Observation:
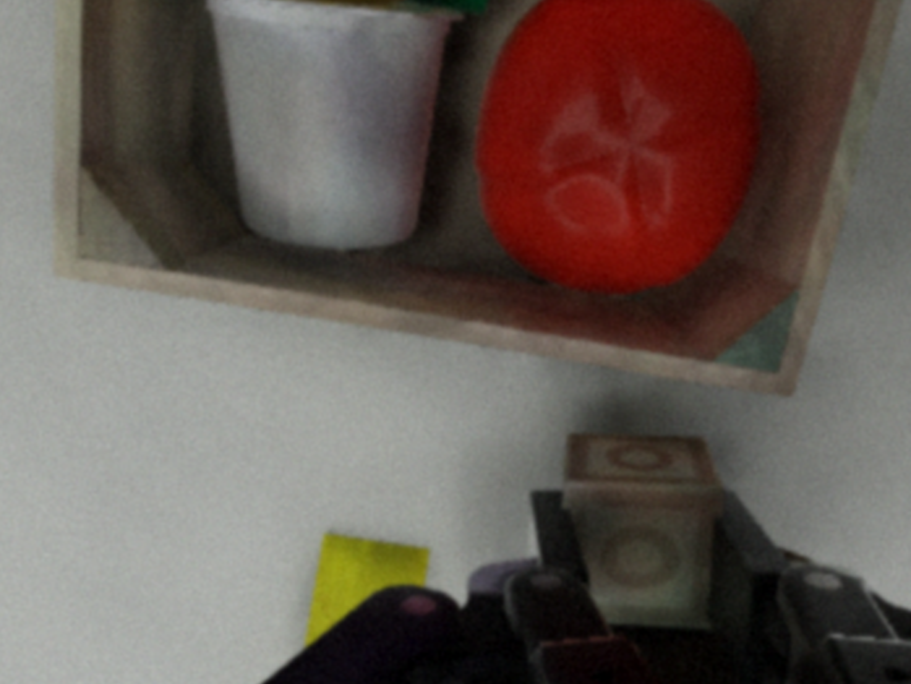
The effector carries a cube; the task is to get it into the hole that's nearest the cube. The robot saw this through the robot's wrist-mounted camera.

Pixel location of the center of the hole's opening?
(702, 601)
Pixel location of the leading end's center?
(632, 589)
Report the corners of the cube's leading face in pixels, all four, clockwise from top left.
(563, 553), (695, 560), (713, 631), (559, 622)
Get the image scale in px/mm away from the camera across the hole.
2.4
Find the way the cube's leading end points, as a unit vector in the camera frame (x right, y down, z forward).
[0.01, 0.95, 0.32]
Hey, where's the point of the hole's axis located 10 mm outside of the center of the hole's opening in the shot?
(706, 558)
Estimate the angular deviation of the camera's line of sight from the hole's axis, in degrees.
61 degrees
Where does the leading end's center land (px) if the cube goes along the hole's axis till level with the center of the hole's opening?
(631, 599)
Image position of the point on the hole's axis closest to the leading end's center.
(703, 591)
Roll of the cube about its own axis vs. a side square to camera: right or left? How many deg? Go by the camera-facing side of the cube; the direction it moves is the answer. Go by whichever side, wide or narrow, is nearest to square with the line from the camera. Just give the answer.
right, 4 degrees
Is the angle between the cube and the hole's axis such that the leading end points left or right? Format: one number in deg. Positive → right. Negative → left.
0
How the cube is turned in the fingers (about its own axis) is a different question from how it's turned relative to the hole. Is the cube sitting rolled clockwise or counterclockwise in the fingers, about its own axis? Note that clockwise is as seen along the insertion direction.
clockwise
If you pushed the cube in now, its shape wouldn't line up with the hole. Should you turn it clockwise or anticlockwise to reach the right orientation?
Turn it anticlockwise.
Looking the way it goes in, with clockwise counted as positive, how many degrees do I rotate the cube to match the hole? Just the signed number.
-7
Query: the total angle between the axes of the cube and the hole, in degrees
0 degrees
